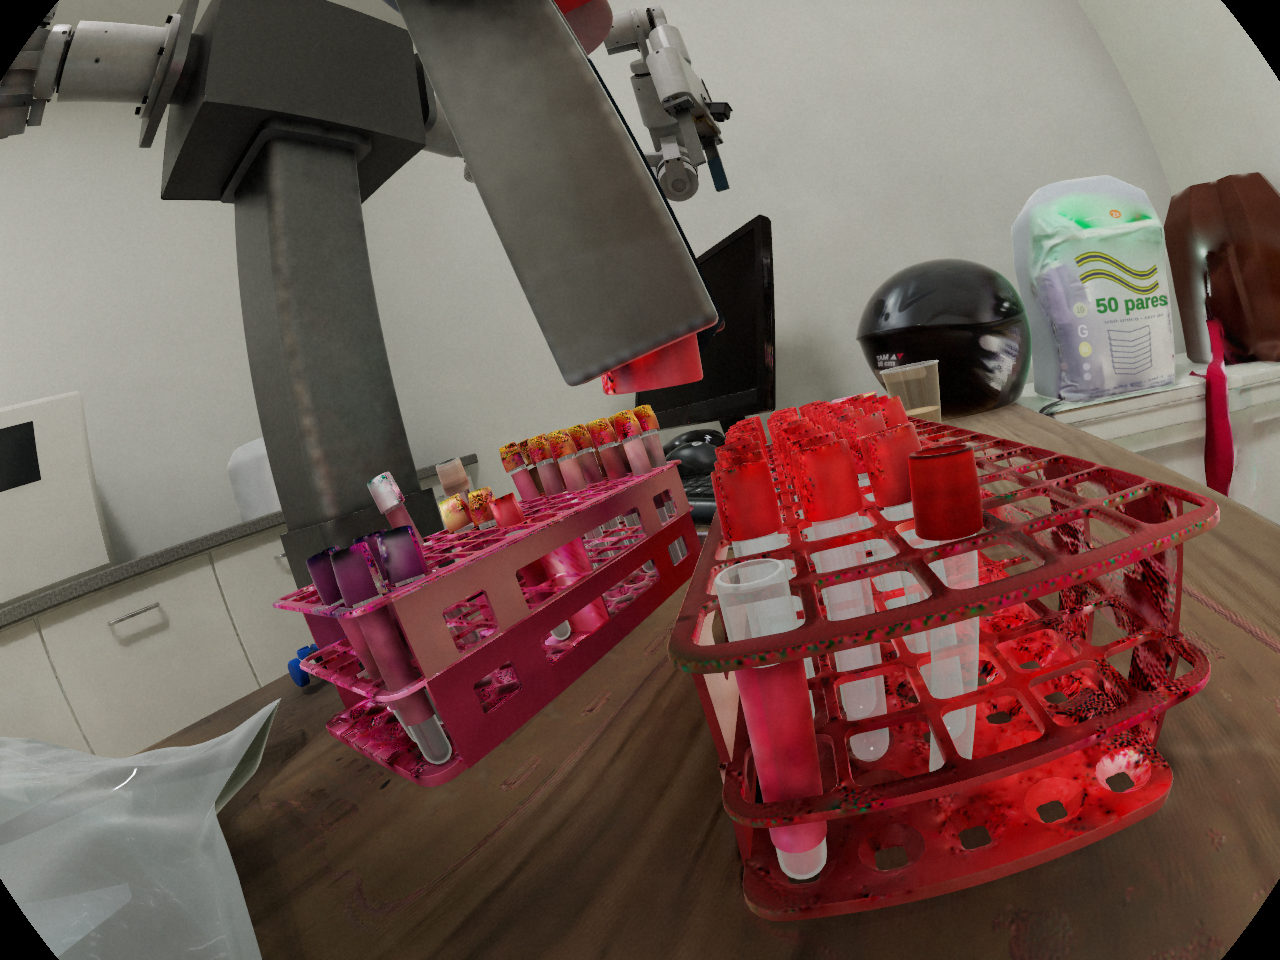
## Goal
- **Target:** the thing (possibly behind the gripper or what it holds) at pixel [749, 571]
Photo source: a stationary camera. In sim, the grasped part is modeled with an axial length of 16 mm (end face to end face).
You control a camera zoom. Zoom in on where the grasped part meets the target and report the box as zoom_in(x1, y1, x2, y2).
zoom_in(440, 300, 860, 720)
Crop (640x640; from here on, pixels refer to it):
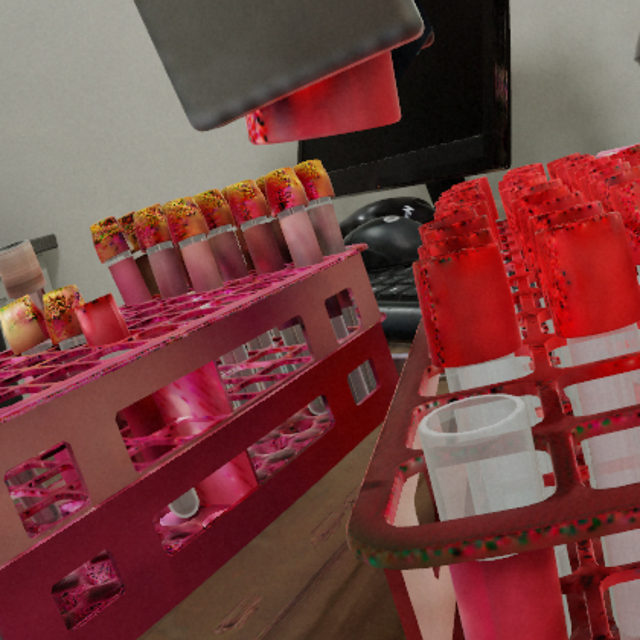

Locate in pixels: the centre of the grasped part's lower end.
(325, 131)

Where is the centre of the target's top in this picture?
(471, 413)

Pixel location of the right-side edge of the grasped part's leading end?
(401, 120)

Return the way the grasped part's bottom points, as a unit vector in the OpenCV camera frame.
[0.17, 0.96, 0.23]

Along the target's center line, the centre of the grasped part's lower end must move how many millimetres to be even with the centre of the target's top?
30.9 mm

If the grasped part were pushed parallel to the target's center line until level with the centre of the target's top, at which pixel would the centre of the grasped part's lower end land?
(404, 436)

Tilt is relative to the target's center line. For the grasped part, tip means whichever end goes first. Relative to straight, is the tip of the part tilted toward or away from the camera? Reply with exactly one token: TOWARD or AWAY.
AWAY

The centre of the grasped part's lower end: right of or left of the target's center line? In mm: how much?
Left, 7.1 mm

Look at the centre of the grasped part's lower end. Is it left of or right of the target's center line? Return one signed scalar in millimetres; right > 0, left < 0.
-7.1

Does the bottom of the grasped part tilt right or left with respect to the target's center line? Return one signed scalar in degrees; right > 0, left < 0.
-6

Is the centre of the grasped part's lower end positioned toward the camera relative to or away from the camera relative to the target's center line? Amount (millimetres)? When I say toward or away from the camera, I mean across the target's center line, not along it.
Toward, 1.9 mm

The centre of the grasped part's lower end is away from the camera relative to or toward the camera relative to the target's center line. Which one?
Toward
